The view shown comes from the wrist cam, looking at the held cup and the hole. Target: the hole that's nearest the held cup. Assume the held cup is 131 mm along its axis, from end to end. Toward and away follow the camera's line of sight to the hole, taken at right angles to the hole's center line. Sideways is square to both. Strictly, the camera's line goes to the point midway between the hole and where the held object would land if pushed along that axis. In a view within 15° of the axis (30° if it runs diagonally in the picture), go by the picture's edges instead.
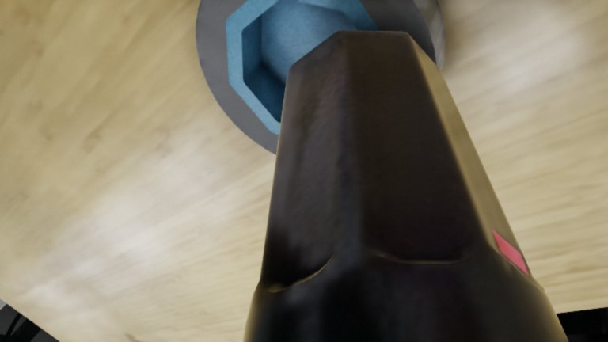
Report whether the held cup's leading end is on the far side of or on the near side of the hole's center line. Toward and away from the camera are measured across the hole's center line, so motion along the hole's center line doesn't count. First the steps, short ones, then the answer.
Leading end at (360, 90), hole at (306, 73)
Gap along the axis ≈ 10.6 mm
Pushed straight in, it lands at (368, 75)
Its miss has a component of 31.0 px to the near side
Scale that way ≈ 2.32 px/mm
Offset = 31.0 / 2.32 = 13.4 mm
Final answer: Near side

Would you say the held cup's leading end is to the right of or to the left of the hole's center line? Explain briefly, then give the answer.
Leading end at (360, 90), hole at (306, 73)
Gap along the axis ≈ 10.6 mm
Pushed straight in, it lands at (368, 75)
Its miss has a component of 53.2 px right
Scale that way ≈ 2.72 px/mm
Offset = 53.2 / 2.72 = 19.6 mm
Final answer: Right

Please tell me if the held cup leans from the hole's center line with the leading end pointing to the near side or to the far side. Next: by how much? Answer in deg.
Near side, 2 degrees

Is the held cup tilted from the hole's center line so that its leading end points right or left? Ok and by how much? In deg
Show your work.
Leading end at (360, 90)
50 mm back along its center line: (377, 216)
If it were straight, that would be at (311, 185)
The difference has a component of 74.8 px right
At about 3.67 px/mm, that's 74.8 / 3.67 = 20.4 mm
Its back end leans asin(20.4 / 50) = 24° that way, so its leading end points left
Final answer: Left, 24 degrees
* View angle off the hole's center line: 35 degrees
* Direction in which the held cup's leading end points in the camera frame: [-0.02, -0.80, 0.60]
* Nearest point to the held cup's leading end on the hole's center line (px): (296, 87)
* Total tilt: 24 degrees
